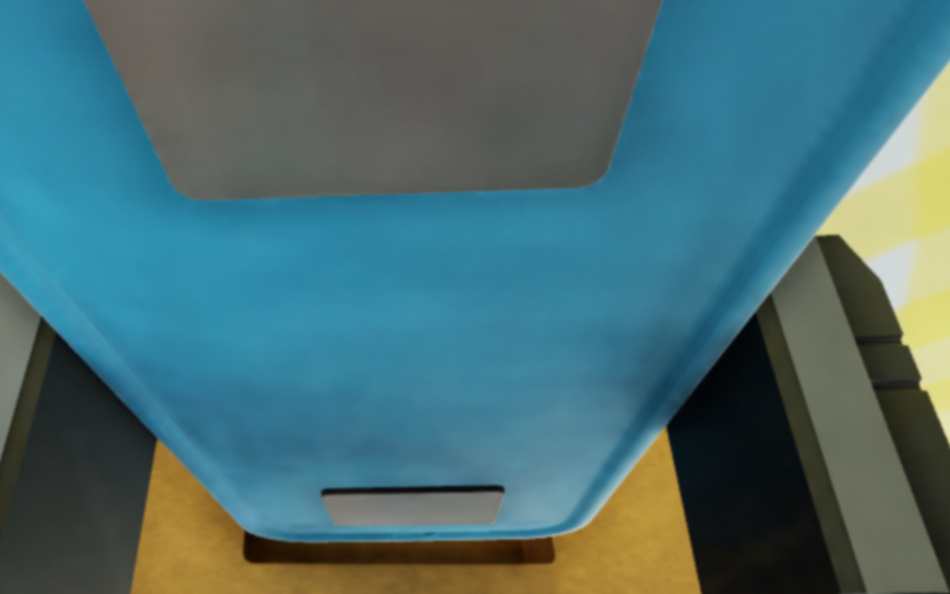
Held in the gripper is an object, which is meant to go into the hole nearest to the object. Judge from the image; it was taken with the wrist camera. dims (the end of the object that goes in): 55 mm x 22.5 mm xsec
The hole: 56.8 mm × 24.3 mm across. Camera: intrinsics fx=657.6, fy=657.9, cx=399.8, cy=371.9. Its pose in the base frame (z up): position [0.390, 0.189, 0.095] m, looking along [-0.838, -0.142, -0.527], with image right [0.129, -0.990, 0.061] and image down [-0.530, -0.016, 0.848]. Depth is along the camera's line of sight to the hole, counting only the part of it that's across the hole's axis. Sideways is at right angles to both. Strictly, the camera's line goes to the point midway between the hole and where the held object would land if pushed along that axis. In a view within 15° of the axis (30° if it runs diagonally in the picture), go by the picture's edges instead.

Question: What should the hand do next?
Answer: Tilt the object's back end 11° right and 11° away from the camera, pivoting on its leading end. Roll it 3° counterclockwise, as seen from its back end. Then push it straight in.
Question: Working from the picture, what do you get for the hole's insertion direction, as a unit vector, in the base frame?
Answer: [-1.00, 0.10, 0.00]
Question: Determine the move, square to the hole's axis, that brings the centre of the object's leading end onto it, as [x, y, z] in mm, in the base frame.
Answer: [0.0, 0.1, 0.4]
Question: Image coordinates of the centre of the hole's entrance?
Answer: [403, 498]
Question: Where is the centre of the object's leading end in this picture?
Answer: [414, 479]
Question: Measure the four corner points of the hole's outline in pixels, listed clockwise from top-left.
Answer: [251, 432], [534, 445], [557, 564], [242, 563]
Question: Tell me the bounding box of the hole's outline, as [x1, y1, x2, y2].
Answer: [242, 432, 557, 564]
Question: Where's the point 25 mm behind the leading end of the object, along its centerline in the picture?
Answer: [411, 420]
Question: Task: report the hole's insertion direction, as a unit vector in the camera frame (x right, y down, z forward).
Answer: [-0.22, 0.53, 0.82]
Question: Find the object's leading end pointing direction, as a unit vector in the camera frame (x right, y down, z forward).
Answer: [0.04, 0.48, 0.88]
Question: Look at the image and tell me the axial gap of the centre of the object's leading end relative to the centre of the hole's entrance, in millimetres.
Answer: 8.2 mm
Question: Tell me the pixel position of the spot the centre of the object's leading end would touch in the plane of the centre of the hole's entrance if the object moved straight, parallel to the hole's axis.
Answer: [404, 496]
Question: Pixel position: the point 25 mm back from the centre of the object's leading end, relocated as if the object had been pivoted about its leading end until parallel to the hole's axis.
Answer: [456, 411]
